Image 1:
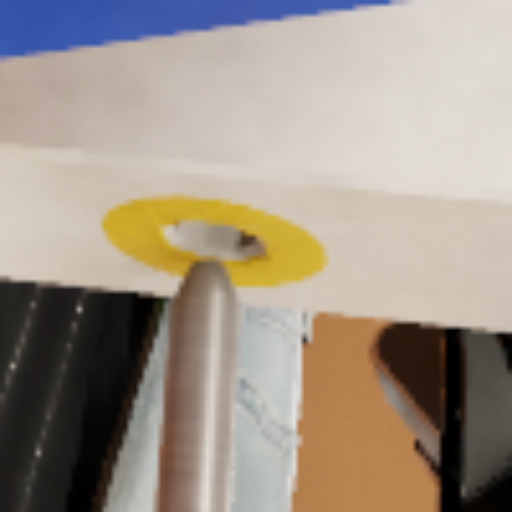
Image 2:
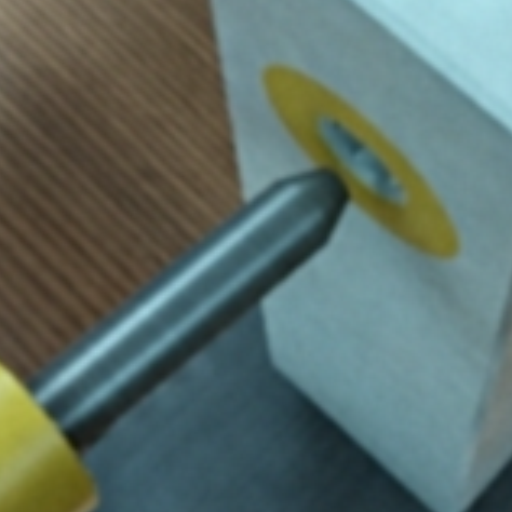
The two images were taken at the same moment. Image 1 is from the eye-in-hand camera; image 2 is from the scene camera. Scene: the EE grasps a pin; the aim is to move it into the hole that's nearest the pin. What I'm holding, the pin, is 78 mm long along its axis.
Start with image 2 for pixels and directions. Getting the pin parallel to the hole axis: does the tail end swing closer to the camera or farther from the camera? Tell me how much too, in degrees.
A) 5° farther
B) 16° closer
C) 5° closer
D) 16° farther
A

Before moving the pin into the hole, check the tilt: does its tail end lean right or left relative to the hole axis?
Left
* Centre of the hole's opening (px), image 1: (213, 243)
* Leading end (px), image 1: (208, 266)
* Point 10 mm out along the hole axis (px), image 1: (199, 325)
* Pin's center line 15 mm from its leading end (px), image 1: (200, 389)
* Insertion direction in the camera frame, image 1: [0.17, -0.91, 0.39]
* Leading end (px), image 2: (338, 182)
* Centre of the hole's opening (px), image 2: (358, 161)
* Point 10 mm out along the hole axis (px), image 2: (288, 235)
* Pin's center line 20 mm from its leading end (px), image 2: (180, 312)
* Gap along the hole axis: 2.9 mm
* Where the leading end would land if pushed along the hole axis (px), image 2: (357, 161)
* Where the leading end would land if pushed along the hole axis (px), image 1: (212, 242)
